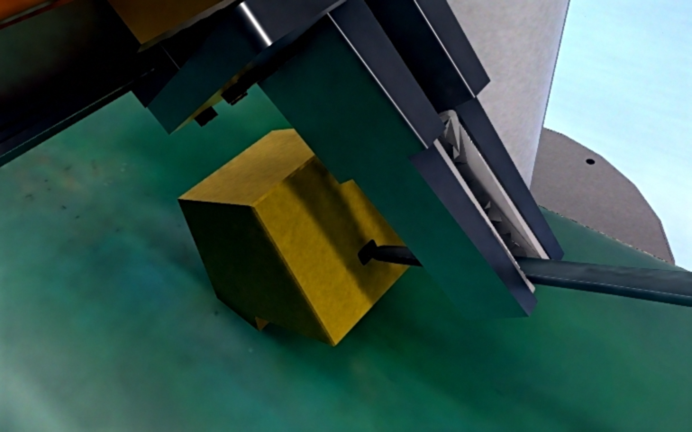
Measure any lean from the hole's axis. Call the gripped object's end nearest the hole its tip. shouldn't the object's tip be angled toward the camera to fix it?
no

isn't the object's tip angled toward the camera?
yes

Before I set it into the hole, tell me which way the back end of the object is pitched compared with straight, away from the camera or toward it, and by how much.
Away from the camera by 5°

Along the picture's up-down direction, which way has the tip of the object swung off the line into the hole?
Downward

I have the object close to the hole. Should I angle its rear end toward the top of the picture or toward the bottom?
Bottom
